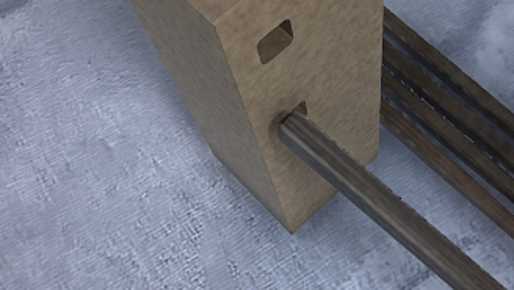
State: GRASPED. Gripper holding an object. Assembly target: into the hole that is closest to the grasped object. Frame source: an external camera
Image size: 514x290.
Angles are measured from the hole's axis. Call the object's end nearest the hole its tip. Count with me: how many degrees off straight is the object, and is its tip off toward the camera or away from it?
17 degrees, toward the camera.

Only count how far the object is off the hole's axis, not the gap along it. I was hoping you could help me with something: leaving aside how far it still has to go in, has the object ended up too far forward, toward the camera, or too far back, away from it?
forward

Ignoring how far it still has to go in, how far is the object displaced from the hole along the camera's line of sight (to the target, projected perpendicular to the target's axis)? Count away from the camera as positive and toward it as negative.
-10.5 mm
